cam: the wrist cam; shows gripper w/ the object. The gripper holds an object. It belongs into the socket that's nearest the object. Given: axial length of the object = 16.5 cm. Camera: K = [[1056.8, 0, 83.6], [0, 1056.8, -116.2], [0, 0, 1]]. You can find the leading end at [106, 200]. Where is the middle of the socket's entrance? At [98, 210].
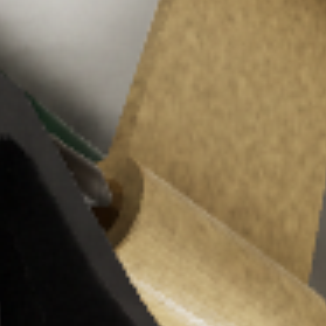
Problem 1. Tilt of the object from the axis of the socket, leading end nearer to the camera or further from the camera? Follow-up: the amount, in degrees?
Further, 6 deg

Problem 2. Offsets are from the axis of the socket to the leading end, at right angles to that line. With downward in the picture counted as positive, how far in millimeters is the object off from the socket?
-1.8 mm

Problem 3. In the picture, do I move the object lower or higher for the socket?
Move it lower in the picture.

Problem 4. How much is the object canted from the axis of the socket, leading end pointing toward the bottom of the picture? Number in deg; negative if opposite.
-1

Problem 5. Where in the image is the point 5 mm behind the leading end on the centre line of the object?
[84, 185]

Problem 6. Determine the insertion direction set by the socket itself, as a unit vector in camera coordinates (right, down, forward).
[0.68, 0.60, 0.42]

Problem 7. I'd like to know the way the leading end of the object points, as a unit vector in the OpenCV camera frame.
[0.64, 0.58, 0.51]

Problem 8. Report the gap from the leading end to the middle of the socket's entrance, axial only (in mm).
1.4 mm

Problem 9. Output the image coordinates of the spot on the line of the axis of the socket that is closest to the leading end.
[91, 205]

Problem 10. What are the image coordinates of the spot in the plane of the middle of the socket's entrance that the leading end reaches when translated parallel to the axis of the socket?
[113, 205]

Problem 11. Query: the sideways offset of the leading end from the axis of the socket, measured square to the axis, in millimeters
3.0 mm
